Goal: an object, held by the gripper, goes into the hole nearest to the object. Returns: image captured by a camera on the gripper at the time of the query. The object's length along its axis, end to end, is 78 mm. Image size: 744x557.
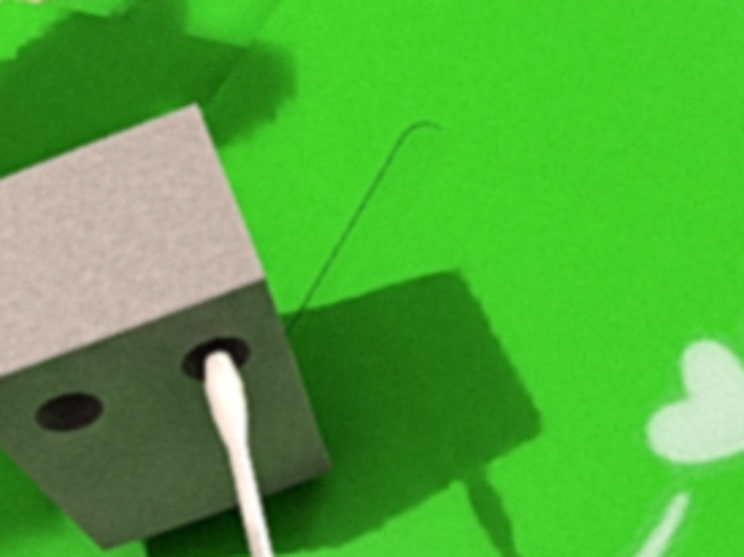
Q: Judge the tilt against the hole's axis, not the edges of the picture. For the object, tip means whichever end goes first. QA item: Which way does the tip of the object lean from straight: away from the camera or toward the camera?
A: The tip leans 5° away from the camera.
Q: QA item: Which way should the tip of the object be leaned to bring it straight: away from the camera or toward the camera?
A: The tip should be leaned 5° toward the camera.
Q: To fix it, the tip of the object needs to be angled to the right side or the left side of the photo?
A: It needs to be angled to the left side.
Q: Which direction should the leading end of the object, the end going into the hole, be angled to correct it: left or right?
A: left
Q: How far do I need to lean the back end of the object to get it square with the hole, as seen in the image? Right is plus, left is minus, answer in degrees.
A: 5°
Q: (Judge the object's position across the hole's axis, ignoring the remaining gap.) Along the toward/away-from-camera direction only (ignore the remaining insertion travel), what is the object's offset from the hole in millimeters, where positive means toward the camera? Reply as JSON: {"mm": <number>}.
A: {"mm": 3.9}
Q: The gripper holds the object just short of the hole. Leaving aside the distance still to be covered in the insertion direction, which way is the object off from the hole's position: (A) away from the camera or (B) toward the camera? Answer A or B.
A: B
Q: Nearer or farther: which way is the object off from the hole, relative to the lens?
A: Nearer
